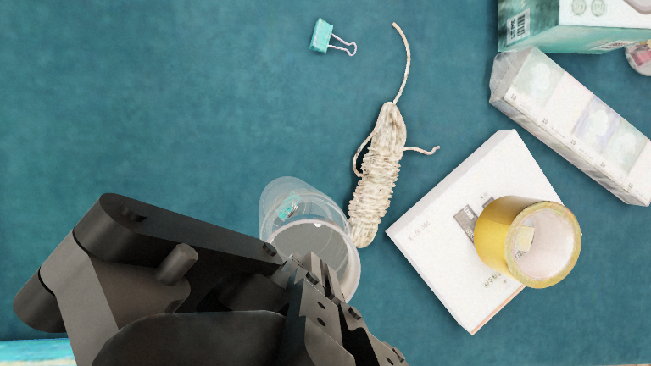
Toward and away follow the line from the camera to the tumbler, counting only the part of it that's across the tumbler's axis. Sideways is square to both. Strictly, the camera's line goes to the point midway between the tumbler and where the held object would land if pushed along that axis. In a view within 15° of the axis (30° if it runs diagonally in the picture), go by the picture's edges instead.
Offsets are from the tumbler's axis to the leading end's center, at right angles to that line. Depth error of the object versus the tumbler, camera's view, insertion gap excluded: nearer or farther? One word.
nearer

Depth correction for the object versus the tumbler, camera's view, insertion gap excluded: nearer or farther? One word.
farther

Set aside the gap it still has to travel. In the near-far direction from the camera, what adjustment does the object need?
Move it farther from the camera.

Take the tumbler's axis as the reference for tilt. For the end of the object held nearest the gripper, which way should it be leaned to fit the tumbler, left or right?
right

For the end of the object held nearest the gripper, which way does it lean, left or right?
left

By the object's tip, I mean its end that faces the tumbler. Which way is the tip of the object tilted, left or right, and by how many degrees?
Right, 7 degrees

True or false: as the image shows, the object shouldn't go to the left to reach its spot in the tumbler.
True

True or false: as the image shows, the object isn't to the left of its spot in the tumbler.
False
